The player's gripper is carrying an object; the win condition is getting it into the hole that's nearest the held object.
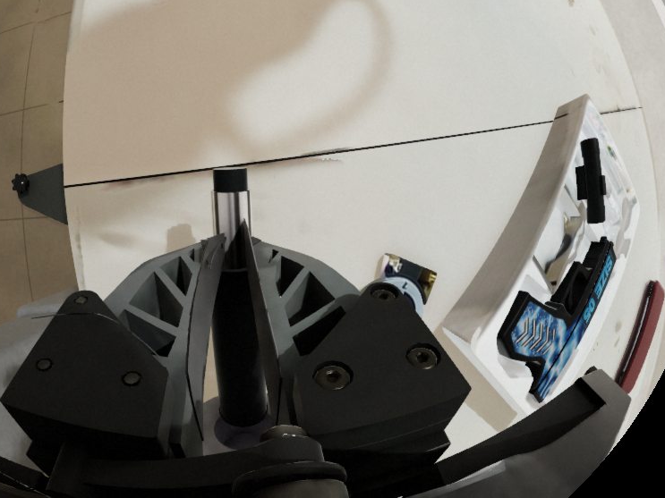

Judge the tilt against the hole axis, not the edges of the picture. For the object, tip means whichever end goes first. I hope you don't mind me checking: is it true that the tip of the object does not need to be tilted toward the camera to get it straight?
Yes
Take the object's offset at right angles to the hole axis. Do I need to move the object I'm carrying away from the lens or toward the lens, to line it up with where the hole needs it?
I need to move it toward the lens.
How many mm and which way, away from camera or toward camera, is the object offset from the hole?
10.9 mm away from the camera.
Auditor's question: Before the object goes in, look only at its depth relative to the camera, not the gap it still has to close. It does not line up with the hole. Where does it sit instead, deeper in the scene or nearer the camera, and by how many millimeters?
Deeper in the scene, 10.9 mm
